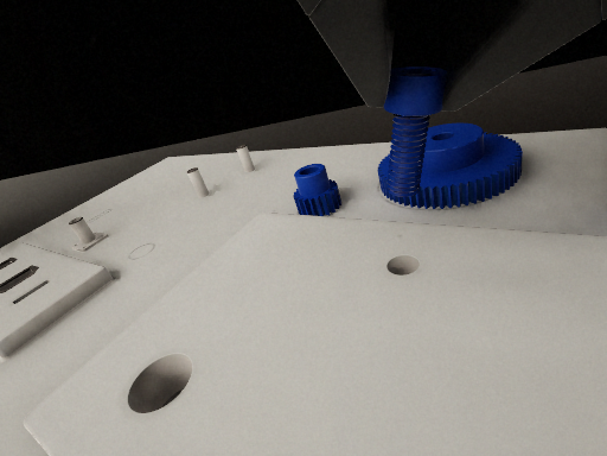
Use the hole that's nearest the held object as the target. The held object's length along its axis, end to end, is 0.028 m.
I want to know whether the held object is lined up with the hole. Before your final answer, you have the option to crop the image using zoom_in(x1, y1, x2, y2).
zoom_in(210, 50, 540, 380)
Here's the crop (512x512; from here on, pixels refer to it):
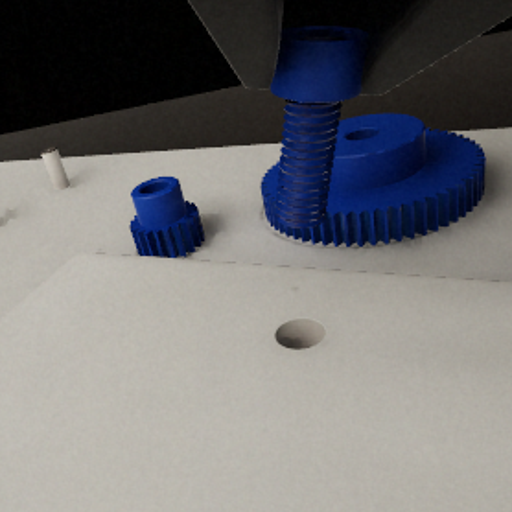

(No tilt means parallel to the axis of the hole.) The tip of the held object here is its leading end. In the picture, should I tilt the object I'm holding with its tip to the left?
No

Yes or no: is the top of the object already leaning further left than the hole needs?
no
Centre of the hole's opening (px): (299, 332)
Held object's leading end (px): (299, 217)
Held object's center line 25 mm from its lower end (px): (318, 57)
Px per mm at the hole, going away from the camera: 3.3
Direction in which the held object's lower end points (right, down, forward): [0.04, 0.85, 0.53]
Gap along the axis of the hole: 23.9 mm
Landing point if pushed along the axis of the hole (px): (316, 329)
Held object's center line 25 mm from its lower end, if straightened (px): (276, 63)
